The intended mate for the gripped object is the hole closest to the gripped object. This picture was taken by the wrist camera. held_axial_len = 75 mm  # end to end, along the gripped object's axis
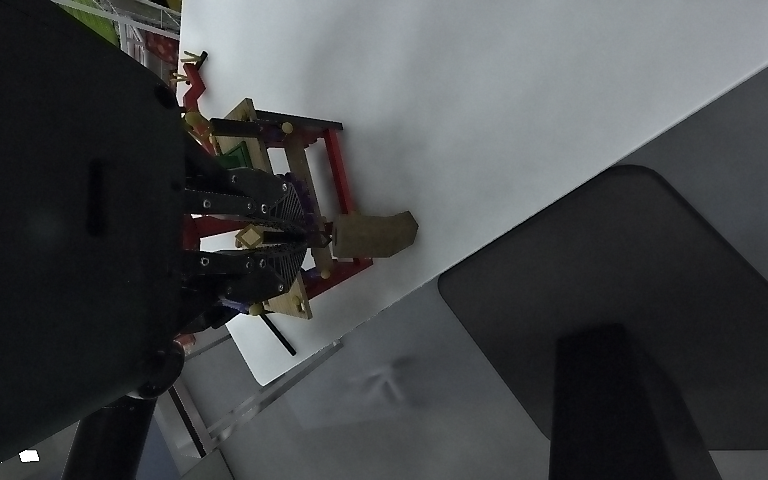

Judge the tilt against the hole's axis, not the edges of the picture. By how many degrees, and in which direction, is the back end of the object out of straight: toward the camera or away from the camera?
9°, toward the camera
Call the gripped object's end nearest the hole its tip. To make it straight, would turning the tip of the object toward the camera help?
Yes
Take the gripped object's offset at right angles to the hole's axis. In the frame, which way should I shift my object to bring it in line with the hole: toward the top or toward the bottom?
top
